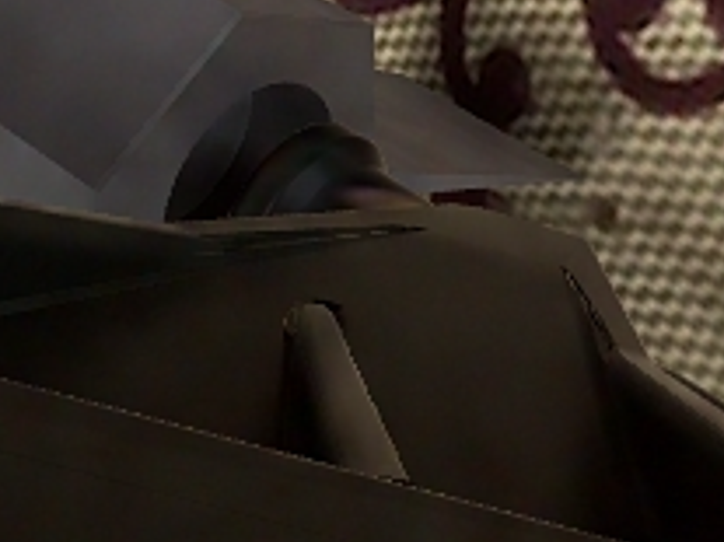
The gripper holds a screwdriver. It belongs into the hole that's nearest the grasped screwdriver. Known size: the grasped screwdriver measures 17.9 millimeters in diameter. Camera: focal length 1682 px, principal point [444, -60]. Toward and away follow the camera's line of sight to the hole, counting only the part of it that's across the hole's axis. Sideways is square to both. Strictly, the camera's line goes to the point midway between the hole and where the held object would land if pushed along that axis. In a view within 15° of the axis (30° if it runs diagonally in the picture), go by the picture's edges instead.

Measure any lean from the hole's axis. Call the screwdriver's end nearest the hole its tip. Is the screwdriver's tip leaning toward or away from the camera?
It's leaning toward the camera.
